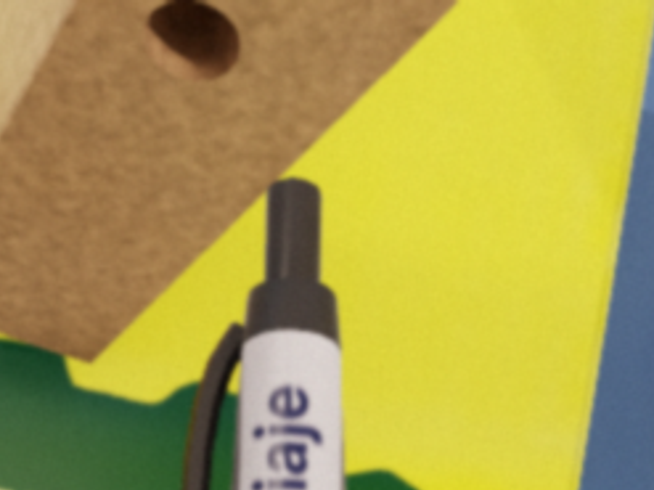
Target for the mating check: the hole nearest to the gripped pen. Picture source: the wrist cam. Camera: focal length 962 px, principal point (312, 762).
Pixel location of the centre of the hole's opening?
(192, 42)
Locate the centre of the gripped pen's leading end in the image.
(294, 195)
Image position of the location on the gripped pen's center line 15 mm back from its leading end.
(291, 354)
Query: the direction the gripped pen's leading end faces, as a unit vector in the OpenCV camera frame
[0.02, -1.00, 0.04]
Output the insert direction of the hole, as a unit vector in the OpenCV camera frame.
[0.02, -1.00, 0.09]
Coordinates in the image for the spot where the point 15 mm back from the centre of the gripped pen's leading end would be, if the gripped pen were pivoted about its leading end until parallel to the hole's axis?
(290, 349)
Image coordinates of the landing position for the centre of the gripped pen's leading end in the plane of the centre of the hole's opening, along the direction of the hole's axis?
(298, 20)
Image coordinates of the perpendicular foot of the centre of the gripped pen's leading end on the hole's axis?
(185, 212)
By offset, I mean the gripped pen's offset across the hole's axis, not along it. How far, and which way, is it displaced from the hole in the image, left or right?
10.1 mm right
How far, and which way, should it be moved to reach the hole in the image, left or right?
10.1 mm left
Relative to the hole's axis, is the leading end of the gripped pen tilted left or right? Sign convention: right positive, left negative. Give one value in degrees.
-1
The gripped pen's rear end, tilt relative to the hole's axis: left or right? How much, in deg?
1 degree right
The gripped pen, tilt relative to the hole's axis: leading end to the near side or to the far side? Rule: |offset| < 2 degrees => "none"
Near side
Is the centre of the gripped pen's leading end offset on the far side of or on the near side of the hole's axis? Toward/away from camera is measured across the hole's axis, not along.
Near side
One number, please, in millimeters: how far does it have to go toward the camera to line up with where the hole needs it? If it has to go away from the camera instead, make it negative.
-3.7 mm
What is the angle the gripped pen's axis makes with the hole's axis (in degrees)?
3
